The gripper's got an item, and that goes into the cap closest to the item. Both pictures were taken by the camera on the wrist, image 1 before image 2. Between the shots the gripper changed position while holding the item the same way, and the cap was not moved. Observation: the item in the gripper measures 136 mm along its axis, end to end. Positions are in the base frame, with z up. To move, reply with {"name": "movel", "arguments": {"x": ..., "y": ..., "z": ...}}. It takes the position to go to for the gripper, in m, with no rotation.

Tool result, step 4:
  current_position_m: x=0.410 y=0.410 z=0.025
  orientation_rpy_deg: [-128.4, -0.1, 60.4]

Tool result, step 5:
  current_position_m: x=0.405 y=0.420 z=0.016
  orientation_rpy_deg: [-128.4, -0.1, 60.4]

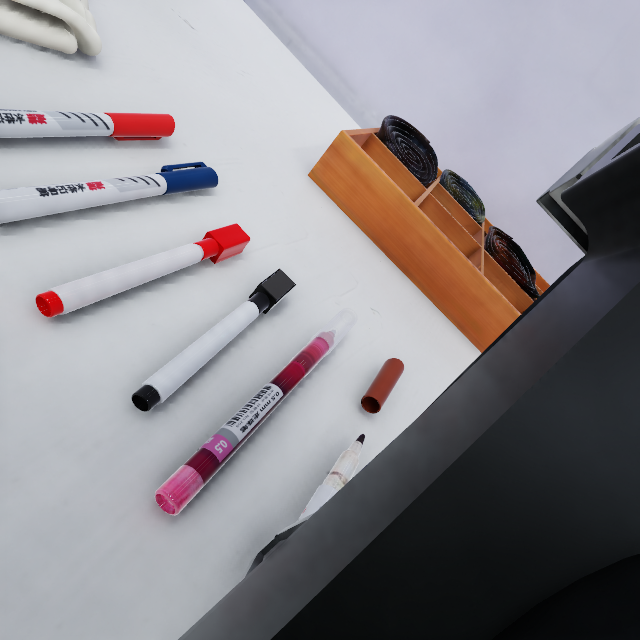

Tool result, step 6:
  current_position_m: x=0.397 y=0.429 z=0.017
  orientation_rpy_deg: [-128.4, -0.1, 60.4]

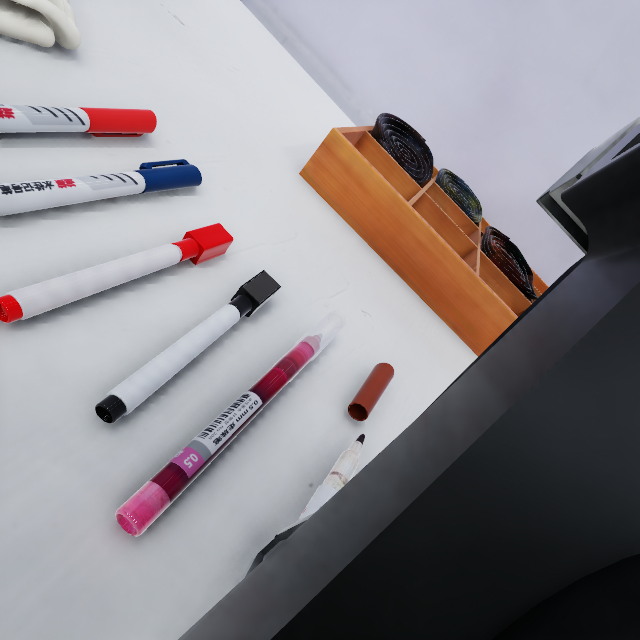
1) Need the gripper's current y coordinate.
0.429 m
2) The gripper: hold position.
{"name": "movel", "arguments": {"x": 0.397, "y": 0.429, "z": 0.017}}
